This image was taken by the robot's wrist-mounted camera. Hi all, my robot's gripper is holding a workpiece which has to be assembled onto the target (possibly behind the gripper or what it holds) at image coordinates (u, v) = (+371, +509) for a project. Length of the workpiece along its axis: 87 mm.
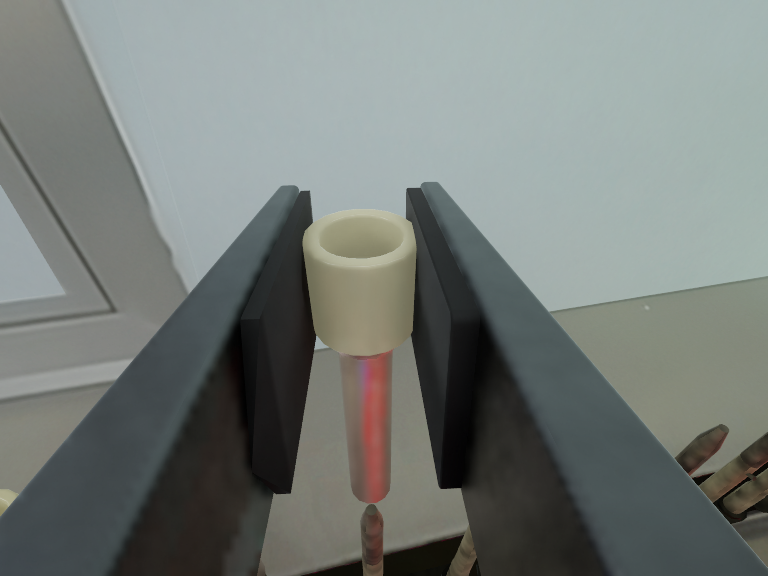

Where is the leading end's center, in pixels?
(370,483)

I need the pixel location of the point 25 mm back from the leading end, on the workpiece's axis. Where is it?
(368,434)

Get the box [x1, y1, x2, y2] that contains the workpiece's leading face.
[350, 465, 390, 503]

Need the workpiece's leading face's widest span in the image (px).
40

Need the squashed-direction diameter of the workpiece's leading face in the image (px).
38

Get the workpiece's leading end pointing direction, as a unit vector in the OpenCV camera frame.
[0.00, 0.80, 0.60]

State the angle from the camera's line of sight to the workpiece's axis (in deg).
29

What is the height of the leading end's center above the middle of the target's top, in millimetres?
33.8

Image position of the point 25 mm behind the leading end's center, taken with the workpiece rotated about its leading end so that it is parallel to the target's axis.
(369,443)

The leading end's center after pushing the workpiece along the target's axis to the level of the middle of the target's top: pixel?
(371,523)

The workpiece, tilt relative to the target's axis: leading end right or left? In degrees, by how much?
0°

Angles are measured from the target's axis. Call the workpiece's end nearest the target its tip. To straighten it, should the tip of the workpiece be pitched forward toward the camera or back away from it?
The tip should be pitched back away from the camera.

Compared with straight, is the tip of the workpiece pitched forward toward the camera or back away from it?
The tip is pitched forward toward the camera.

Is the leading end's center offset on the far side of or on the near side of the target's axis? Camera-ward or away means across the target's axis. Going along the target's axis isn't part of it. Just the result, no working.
Near side

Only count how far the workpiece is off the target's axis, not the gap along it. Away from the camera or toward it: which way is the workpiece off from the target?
toward
